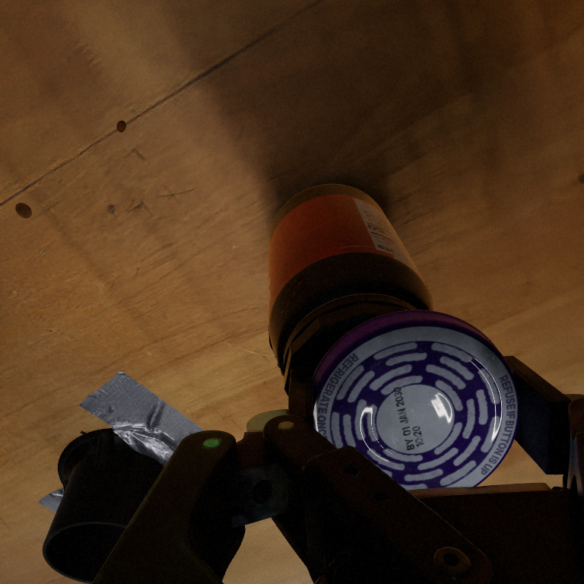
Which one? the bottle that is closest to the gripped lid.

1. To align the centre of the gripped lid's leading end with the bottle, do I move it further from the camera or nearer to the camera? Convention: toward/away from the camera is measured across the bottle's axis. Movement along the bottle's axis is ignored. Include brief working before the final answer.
Leading end at (408, 406), bottle at (366, 381)
Gap along the axis ≈ 18.6 mm
Pushed straight on, it lands at (394, 369)
Its miss has a component of 3.8 px nearer to the camera
Scale that way ≈ 2.08 px/mm
Offset = 3.8 / 2.08 = 1.8 mm
=> further
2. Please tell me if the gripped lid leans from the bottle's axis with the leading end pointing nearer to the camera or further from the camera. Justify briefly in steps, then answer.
If it were straight, the gripped lid would be seen about 47° from end-on
It's seen about 33° from end-on
Its back end leans 47 - 33 = 14° nearer to the camera, so its leading end points further from the camera
=> further
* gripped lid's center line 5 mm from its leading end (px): (412, 414)
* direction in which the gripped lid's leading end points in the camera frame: [-0.01, -0.27, 0.96]
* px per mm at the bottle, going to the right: 2.7
